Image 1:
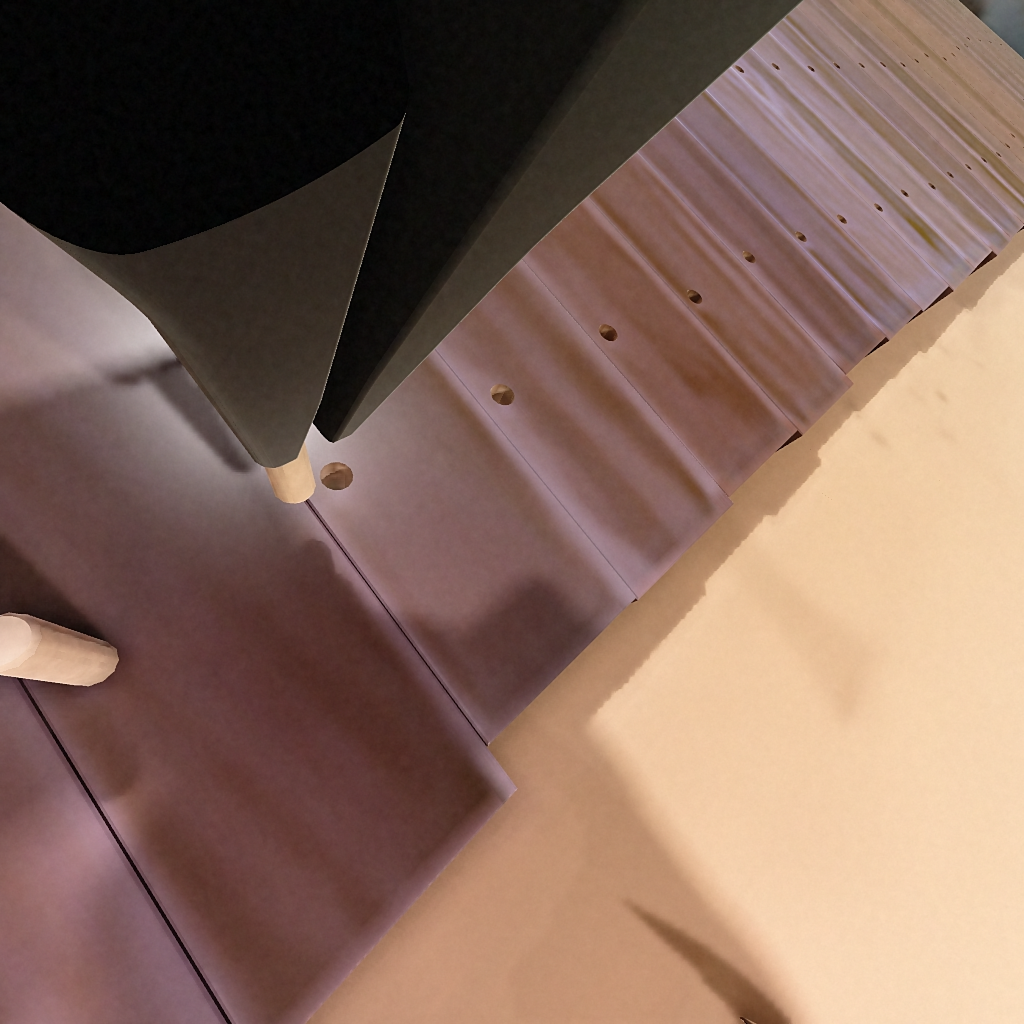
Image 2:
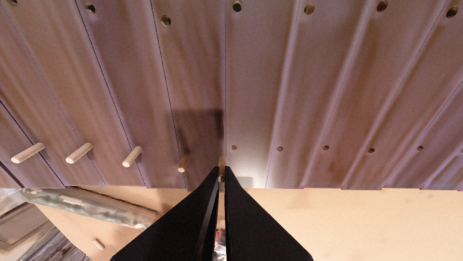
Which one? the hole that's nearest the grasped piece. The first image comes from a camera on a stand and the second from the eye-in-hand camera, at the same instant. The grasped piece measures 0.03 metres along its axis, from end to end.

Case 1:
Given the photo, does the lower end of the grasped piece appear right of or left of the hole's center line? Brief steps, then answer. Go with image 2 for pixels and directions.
Leading end at (222, 157), hole at (233, 147)
Gap along the axis ≈ 9.6 mm
Pushed straight in, it lands at (223, 150)
Its miss has a component of 10.2 px left
Scale that way ≈ 1.18 px/mm
Offset = 10.2 / 1.18 = 8.6 mm
=> left
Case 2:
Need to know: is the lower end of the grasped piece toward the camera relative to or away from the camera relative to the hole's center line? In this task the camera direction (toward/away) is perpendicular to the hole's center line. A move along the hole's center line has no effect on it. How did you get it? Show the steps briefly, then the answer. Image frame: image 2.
Image 2: leading end at (222, 157), hole at (233, 147)
Image 1: leading end at (295, 490), hole at (336, 476)
Let g be the gap along the axis, d the offset away from image 2's camera, and s the offset to the right in image 2
s ≈ -8.6 mm
In image 2 it looks 8.1 mm out along the axis: 0.6 g + 0.8 d + 0.04 s = 8.1
In image 1 it looks -2.2 mm out along the axis: 0.45 g - 0.76 d + 0.47 s = -2.2
Solving: g = 9.7 mm, d = 3.3 mm
=> away
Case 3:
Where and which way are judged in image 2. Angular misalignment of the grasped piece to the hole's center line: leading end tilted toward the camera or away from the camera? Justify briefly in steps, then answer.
If it were straight, the grasped piece would be seen about 41° from end-on
It's seen about 26° from end-on
Its back end leans 41 - 26 = 15° toward the camera, so its leading end points away from the camera
=> away
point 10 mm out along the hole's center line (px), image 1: (336, 447)
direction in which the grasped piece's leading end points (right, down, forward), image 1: [-0.17, 0.58, 0.80]
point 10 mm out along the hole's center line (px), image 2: (233, 155)
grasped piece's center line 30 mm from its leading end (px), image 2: (221, 179)
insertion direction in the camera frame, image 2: [0.00, -0.52, 0.86]
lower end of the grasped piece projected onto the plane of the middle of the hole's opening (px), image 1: (300, 515)
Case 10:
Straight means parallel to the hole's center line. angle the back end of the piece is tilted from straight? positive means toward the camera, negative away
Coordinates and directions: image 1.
-14°
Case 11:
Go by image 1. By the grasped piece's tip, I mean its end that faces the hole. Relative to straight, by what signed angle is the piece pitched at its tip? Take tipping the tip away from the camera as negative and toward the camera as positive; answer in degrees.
+14°
